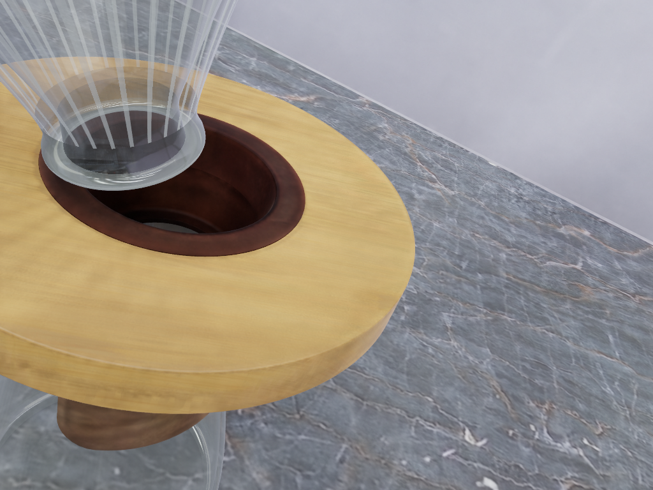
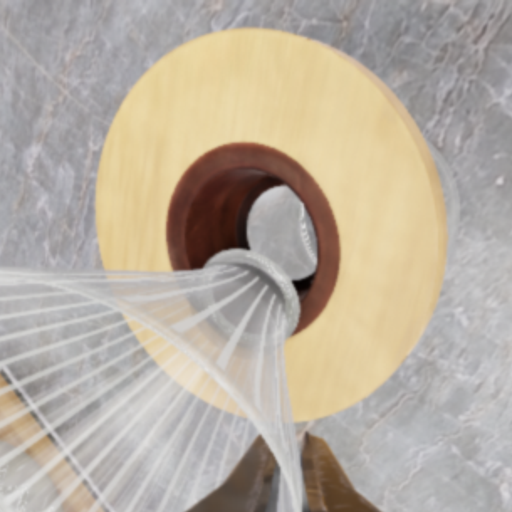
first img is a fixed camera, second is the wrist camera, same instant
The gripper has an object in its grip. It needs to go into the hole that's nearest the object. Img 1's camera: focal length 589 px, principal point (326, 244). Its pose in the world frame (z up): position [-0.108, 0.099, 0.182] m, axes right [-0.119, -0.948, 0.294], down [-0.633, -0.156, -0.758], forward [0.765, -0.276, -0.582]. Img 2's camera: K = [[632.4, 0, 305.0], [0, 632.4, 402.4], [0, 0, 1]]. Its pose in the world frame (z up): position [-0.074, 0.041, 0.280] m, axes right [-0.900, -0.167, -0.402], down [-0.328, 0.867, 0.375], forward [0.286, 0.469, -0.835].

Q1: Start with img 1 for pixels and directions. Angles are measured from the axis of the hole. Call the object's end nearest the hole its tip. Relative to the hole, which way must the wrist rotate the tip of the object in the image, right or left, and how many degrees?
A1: Left, 14.1 degrees
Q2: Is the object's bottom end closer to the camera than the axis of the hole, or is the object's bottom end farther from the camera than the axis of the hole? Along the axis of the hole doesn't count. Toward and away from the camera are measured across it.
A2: Closer
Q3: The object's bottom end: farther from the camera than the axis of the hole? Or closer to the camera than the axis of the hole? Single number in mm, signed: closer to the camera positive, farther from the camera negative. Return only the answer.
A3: 6.9
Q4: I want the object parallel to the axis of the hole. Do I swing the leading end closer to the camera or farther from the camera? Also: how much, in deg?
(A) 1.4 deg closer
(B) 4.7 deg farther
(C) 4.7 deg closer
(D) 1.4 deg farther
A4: C
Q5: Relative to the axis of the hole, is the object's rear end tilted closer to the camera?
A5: Yes
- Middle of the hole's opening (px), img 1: (181, 170)
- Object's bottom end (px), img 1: (126, 144)
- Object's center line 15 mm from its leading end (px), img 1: (114, 81)
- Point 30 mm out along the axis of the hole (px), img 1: (203, 51)
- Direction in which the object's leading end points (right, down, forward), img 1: [-0.07, 0.72, 0.69]
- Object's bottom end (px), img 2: (250, 298)
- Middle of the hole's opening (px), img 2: (248, 248)
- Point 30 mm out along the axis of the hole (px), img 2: (195, 266)
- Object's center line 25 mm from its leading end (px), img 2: (213, 341)
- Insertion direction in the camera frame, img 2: [0.40, -0.37, 0.84]
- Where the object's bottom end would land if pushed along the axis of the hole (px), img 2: (262, 292)
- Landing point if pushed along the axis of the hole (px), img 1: (123, 176)
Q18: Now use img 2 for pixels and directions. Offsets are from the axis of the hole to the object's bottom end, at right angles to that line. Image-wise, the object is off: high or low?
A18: Low
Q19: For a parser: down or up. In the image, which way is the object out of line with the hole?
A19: down
